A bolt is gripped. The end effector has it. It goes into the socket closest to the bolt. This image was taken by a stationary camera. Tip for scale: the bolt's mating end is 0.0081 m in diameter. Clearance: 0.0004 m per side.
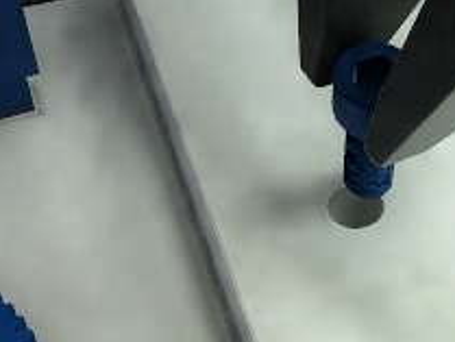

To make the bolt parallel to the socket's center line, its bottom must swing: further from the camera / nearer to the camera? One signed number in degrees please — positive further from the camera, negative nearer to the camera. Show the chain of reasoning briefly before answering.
If it were straight, the bolt would be seen about 41° from end-on
It's seen about 32° from end-on
Its back end leans 41 - 32 = 9° nearer to the camera, so its bottom points further from the camera
Answer: -9
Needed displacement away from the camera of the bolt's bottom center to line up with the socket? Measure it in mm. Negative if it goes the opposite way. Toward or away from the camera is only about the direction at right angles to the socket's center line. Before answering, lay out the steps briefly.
Bottom at (367, 179), socket at (355, 206)
Gap along the axis ≈ 2.5 mm
Pushed straight in, it lands at (368, 189)
Its miss has a component of 16.9 px further from the camera
Scale that way ≈ 4.68 px/mm
Offset = 16.9 / 4.68 = 3.6 mm
Answer: -3.6
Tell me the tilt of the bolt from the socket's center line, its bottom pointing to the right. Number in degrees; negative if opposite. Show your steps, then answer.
Bottom at (367, 179)
20 mm back along its center line: (373, 108)
If it were straight, that would be at (365, 91)
The difference has a component of 7.5 px to the right
At about 6.62 px/mm, that's 7.5 / 6.62 = 1.1 mm
Its back end leans asin(1.1 / 20) = 3° that way, so its bottom points to the left
Answer: -3
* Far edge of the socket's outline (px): (355, 185)
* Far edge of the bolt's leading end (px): (367, 157)
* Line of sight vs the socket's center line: 41°
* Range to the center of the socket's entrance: 25.6 cm
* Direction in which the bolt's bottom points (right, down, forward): [-0.11, 0.42, 0.90]
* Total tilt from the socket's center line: 10°
